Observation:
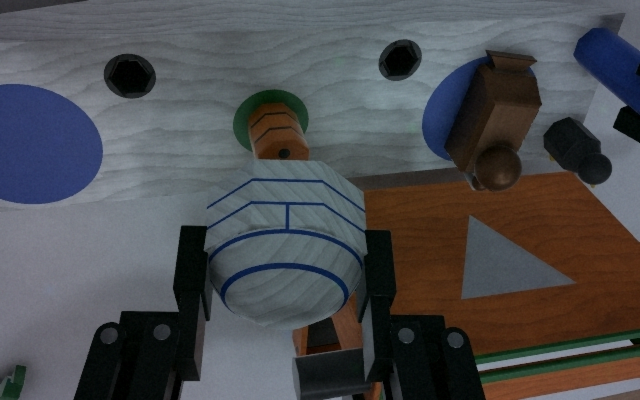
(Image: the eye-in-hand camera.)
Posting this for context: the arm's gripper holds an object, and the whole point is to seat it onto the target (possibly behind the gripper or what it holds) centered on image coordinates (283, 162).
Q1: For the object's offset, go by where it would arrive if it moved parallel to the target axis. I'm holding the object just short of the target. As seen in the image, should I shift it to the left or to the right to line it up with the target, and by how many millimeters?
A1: To the right, 3 mm

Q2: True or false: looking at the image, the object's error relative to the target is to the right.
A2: False

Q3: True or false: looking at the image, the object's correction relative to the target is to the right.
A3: True

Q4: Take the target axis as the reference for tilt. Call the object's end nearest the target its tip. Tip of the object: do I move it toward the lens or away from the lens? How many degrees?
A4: Away from the lens, 10°

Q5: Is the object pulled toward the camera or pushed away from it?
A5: pulled

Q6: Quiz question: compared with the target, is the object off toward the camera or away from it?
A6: Toward it

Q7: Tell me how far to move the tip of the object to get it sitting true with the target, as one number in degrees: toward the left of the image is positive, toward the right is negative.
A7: 13°
